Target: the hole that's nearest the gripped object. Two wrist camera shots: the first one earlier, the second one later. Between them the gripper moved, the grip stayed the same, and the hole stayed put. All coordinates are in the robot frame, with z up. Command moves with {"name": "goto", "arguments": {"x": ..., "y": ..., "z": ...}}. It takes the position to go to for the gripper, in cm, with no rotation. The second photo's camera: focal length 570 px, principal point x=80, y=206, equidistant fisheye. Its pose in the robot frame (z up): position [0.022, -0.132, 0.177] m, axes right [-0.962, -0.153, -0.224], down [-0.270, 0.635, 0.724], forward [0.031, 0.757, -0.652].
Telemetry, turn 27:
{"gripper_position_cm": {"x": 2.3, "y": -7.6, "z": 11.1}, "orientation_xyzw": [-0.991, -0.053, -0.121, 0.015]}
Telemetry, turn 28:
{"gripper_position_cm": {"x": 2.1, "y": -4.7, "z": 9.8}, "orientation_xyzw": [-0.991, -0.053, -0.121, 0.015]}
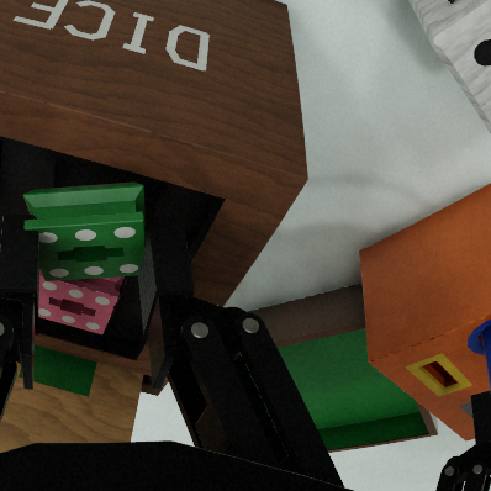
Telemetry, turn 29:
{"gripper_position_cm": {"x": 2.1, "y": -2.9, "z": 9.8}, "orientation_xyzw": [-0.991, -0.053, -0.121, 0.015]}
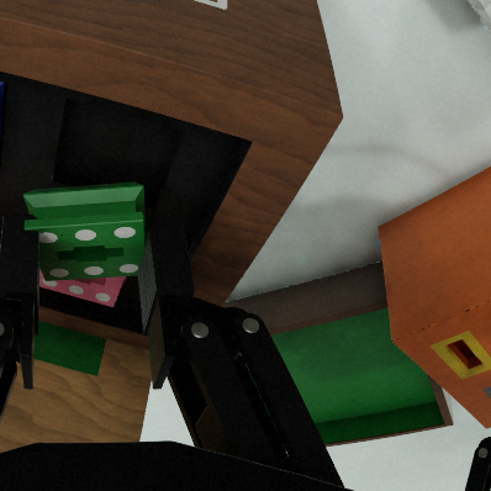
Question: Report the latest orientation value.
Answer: [-0.991, -0.053, -0.121, 0.015]
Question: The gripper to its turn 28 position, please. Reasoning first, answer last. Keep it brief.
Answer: Now at {"x": 2.1, "y": -2.9, "z": 9.8}
Move by {"x": 0.0, "y": -1.8, "z": 0.0}
x: 2.1 + 0.0 = 2.1
y: -2.9 - 1.8 = -4.7
z: 9.8 + 0.0 = 9.8
Answer: {"name": "goto", "arguments": {"x": 2.1, "y": -4.7, "z": 9.8}}
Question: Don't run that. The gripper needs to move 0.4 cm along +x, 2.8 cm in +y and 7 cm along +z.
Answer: {"name": "goto", "arguments": {"x": 2.5, "y": -0.1, "z": 16.8}}
